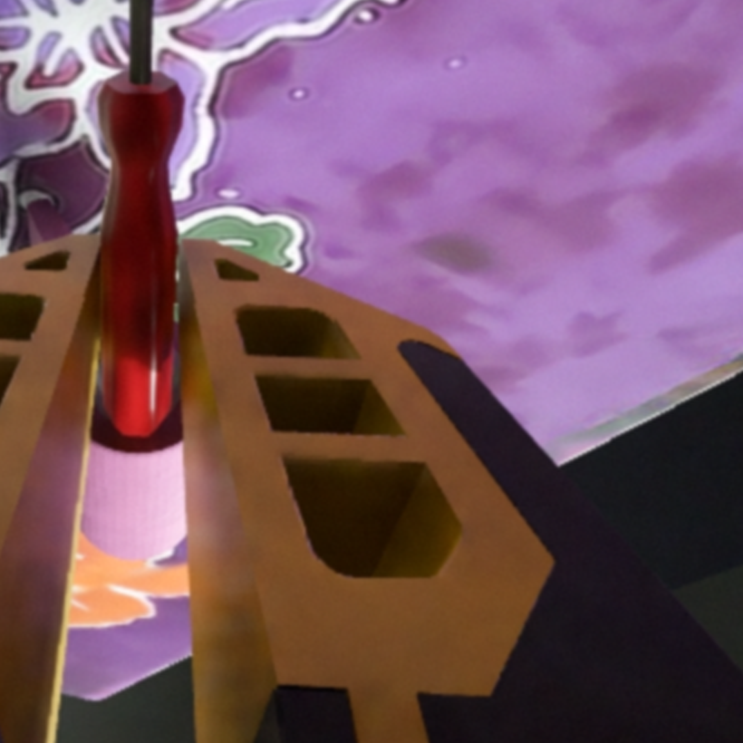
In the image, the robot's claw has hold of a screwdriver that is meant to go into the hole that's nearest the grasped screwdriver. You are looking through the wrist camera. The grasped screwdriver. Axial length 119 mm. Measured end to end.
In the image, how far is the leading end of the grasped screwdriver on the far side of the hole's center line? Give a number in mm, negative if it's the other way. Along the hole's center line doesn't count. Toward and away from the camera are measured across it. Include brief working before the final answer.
Leading end at (136, 418), hole at (136, 375)
Gap along the axis ≈ 2.6 mm
Pushed straight in, it lands at (136, 427)
Its miss has a component of 52.4 px closer to the camera
Scale that way ≈ 5.53 px/mm
Offset = 52.4 / 5.53 = 9.5 mm
So: -9.5
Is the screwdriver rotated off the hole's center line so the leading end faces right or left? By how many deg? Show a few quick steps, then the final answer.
Leading end at (136, 418)
50 mm back along its center line: (139, 138)
If it were straight, that would be at (142, 185)
The difference has a component of 3.5 px left
At about 8.09 px/mm, that's 3.5 / 8.09 = 0.4 mm
Its back end leans asin(0.4 / 50) = 0° that way
So: 0°
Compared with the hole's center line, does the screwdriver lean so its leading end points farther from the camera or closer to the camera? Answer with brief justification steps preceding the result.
Leading end at (136, 418)
50 mm back along its center line: (139, 138)
If it were straight, that would be at (142, 185)
The difference has a component of 52.9 px farther from the camera
At about 5.11 px/mm, that's 52.9 / 5.11 = 10.4 mm
Its back end leans asin(10.4 / 50) = 12° that way, so its leading end points closer to the camera
So: closer
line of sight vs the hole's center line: 33°
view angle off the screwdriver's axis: 41°
